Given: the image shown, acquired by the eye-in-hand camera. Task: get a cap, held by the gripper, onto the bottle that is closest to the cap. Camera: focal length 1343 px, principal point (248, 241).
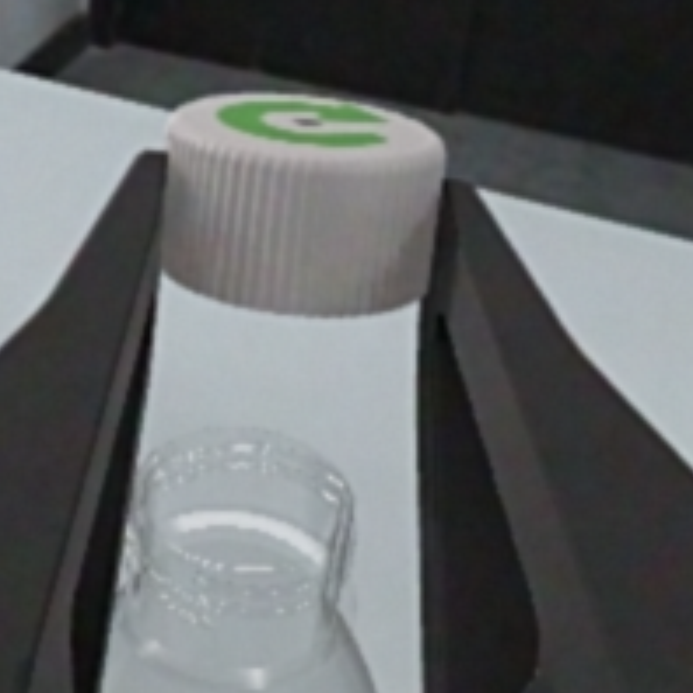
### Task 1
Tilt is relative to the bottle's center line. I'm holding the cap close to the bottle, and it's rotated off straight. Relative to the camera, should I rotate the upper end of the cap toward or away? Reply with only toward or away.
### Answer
toward
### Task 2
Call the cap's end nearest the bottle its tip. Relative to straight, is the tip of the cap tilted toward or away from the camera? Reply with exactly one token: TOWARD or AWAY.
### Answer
TOWARD
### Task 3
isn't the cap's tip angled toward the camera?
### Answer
yes
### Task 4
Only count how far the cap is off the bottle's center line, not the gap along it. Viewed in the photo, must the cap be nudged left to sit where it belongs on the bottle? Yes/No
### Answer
Yes
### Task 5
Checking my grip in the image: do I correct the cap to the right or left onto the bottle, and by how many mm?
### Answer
Left, 2.6 mm
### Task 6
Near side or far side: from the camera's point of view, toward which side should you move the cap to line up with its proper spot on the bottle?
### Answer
Near side
